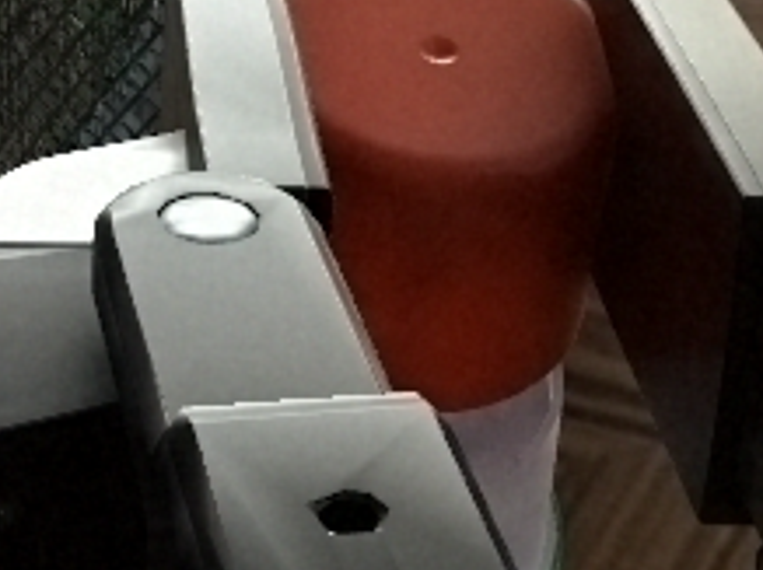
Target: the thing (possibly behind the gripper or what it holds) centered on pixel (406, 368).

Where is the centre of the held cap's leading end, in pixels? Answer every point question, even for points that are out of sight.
(400, 274)
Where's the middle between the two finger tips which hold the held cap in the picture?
(420, 70)
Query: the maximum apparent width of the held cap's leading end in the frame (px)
368
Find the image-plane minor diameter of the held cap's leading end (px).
263
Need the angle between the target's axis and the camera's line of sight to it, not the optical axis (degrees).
38
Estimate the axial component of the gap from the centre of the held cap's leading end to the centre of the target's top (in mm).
10.8
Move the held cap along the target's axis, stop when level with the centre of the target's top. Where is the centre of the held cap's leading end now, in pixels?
(395, 368)
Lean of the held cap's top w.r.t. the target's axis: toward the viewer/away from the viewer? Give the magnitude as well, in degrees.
4° away
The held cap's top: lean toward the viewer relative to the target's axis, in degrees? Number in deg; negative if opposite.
-4
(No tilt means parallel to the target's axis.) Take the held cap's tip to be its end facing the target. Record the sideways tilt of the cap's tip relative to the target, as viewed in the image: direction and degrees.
Left, 4°
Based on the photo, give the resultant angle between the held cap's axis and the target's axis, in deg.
6
